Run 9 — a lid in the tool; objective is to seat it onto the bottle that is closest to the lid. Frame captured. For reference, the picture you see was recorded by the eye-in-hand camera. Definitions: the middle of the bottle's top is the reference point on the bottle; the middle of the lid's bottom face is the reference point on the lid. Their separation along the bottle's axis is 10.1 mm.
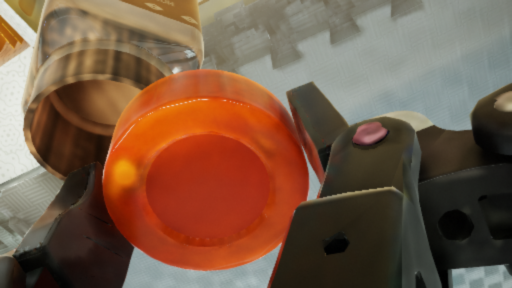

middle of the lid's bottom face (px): (207, 158)
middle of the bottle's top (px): (104, 138)
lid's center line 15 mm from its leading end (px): (207, 191)
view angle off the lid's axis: 28°
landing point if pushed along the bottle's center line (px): (205, 131)
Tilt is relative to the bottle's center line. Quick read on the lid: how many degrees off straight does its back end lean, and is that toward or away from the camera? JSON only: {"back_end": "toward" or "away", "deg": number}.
{"back_end": "toward", "deg": 14}
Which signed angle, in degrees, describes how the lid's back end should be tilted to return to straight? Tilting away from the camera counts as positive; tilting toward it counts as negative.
+14°
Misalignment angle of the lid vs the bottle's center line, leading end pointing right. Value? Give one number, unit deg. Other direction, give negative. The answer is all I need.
+5
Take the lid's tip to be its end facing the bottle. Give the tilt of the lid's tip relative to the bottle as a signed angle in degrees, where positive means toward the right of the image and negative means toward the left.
+5°
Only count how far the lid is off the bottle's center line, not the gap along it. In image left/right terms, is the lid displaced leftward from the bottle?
No
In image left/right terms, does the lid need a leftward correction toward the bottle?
Yes
